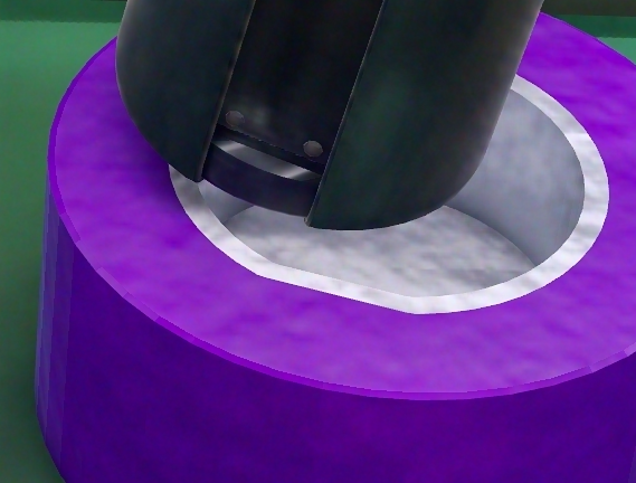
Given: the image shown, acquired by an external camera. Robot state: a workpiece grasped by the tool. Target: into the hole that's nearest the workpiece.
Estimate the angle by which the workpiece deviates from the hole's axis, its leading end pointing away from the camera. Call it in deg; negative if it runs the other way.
3.6
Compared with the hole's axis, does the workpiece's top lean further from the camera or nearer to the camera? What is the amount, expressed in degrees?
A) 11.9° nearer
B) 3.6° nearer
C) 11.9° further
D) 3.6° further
B
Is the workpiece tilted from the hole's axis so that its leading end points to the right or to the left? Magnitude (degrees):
Left, 9.2°
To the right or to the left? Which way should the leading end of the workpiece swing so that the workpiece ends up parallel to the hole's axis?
Right
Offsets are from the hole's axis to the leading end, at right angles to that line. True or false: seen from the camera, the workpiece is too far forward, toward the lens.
False
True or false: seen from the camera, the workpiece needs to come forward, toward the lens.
True
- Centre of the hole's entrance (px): [389, 168]
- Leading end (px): [299, 100]
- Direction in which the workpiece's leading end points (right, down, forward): [-0.27, 0.70, 0.66]
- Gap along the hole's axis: 10 mm
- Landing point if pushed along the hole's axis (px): [295, 141]
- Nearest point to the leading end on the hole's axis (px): [395, 128]
